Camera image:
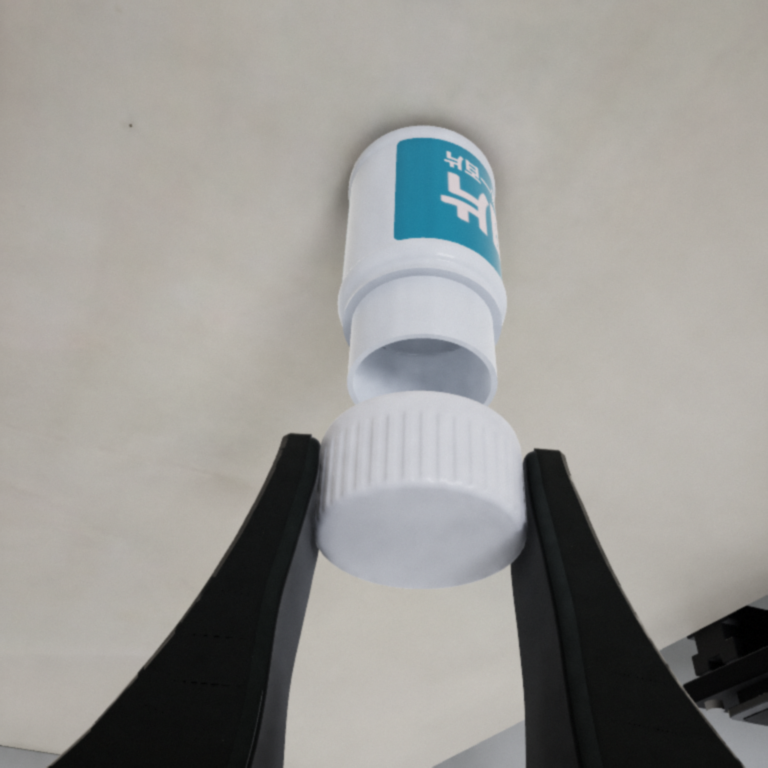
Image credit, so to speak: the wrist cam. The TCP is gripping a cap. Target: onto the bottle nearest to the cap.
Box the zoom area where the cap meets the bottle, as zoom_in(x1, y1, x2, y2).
zoom_in(260, 230, 650, 620)
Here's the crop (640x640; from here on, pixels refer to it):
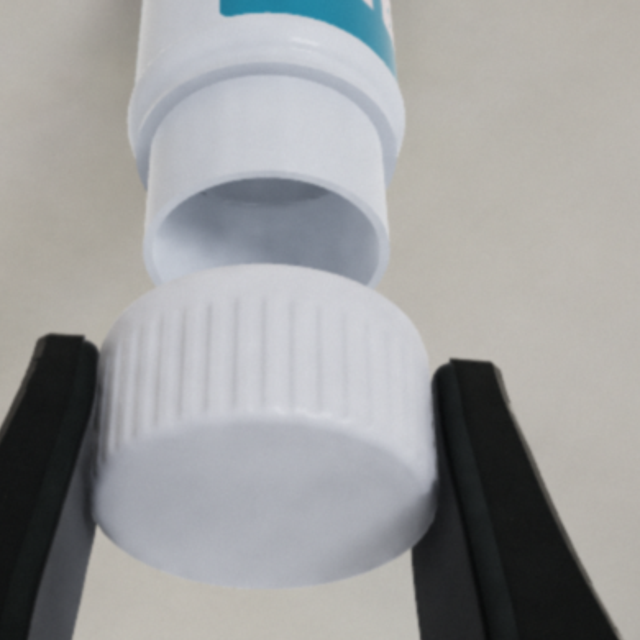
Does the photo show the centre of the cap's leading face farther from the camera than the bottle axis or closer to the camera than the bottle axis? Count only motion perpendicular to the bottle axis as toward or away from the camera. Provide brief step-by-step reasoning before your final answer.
Leading end at [262, 367], bottle at [266, 256]
Gap along the axis ≈ 22.5 mm
Pushed straight on, it lands at [262, 214]
Its miss has a component of 41.4 px closer to the camera
Scale that way ≈ 5.36 px/mm
Offset = 41.4 / 5.36 = 7.7 mm
Final answer: Closer
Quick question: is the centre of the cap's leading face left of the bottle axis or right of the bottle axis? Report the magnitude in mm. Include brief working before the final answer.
Leading end at [262, 367], bottle at [266, 256]
Gap along the axis ≈ 22.5 mm
Pushed straight on, it lands at [262, 214]
Its miss has a component of 3.7 px left
Scale that way ≈ 8.14 px/mm
Offset = 3.7 / 8.14 = 0.5 mm
Final answer: Left, 0.5 mm
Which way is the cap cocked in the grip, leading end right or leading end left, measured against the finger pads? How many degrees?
Left, 2 degrees
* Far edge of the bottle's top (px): [265, 330]
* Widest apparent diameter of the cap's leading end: 328 px
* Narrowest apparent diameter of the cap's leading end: 193 px
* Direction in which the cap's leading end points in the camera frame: [0.03, -0.76, 0.65]
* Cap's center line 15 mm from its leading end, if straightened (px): [262, 487]
